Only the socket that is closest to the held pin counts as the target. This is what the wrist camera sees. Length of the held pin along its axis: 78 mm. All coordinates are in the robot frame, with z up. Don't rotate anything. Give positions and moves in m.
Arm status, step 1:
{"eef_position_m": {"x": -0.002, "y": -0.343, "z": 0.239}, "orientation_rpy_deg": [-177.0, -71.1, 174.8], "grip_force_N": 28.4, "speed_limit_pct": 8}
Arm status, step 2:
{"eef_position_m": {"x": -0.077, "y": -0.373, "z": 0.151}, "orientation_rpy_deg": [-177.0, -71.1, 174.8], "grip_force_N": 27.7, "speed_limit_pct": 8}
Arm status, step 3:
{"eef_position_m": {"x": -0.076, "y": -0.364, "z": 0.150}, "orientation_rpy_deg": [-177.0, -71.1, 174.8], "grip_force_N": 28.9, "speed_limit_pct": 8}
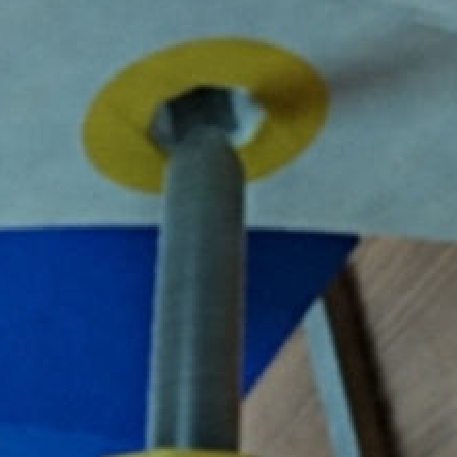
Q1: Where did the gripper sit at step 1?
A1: {"x": -0.002, "y": -0.343, "z": 0.239}

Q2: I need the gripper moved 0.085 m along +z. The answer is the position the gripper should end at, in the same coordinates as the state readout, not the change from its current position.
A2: {"x": -0.076, "y": -0.364, "z": 0.235}
